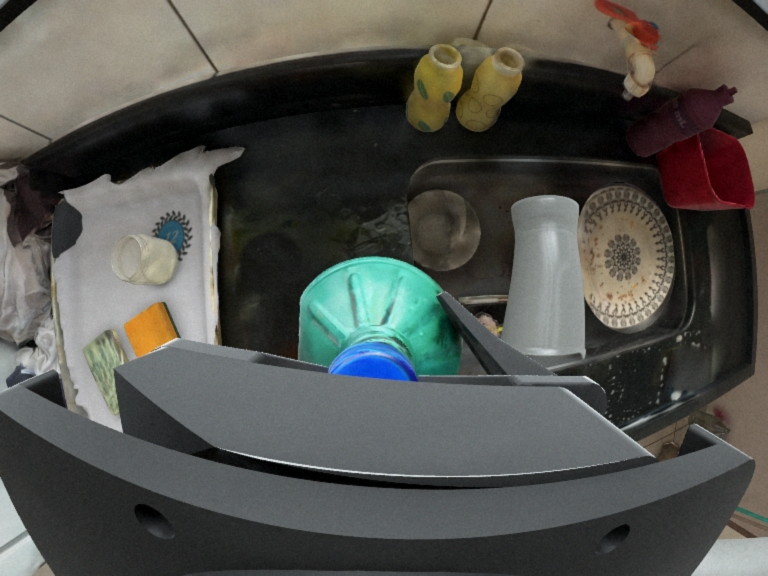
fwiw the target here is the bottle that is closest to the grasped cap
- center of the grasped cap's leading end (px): (371, 386)
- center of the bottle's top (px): (377, 374)
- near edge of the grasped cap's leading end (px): (367, 341)
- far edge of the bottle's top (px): (380, 407)
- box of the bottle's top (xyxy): [342, 340, 412, 407]
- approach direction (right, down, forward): [-0.05, 0.00, 1.00]
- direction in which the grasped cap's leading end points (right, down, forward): [-0.05, 0.09, 0.99]
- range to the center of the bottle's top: 13.3 cm
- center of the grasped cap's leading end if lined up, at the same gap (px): (378, 376)
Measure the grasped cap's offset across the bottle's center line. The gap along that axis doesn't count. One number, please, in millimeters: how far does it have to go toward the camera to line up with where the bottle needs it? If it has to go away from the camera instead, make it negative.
+4 mm
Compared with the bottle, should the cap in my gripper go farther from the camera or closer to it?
It should go closer to the camera.
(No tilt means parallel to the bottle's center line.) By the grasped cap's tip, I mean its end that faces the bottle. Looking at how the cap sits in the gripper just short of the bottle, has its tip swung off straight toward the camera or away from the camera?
Its tip has swung 5° away from the camera.
